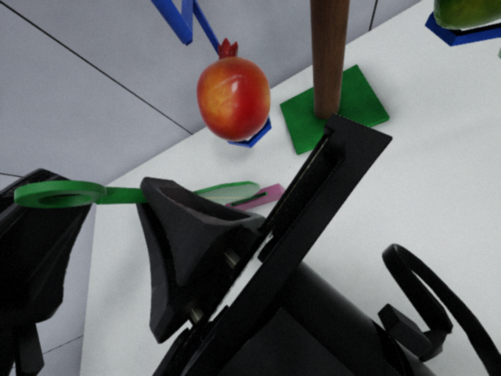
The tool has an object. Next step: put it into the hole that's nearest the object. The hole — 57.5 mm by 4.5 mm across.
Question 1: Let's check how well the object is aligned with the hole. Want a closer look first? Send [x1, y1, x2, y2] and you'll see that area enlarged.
[40, 50, 300, 310]
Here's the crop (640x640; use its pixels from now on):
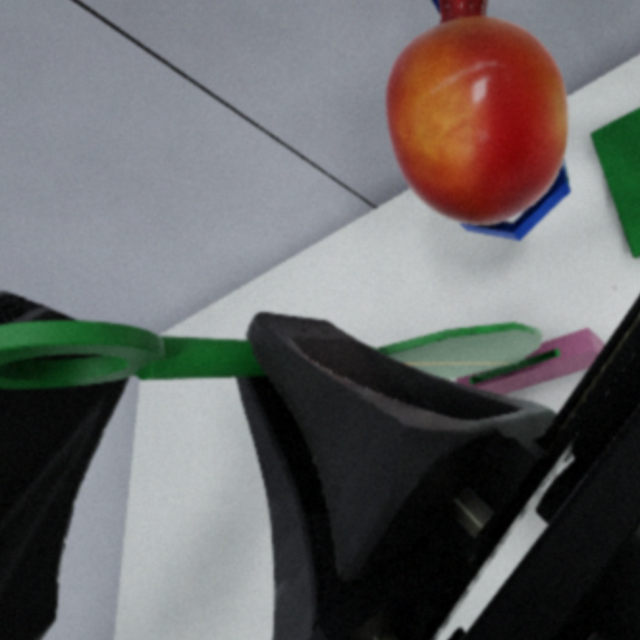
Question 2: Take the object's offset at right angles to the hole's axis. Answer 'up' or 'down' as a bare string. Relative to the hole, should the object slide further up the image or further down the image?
down
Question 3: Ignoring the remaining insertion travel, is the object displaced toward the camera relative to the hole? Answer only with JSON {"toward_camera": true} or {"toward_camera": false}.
{"toward_camera": true}
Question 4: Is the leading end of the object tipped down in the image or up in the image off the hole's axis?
up
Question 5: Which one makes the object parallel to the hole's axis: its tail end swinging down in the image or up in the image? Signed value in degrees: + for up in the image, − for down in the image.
9
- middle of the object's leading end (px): (517, 360)
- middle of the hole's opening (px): (512, 367)
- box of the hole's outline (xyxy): [472, 349, 556, 383]
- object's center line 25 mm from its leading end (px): (496, 360)
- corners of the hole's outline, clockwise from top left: (472, 376), (554, 349), (556, 356), (473, 383)
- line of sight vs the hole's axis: 27°
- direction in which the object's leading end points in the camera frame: [0.43, 0.05, 0.90]
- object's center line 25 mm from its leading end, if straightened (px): (497, 353)
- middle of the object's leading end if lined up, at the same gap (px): (508, 365)
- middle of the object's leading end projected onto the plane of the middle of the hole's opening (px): (520, 362)
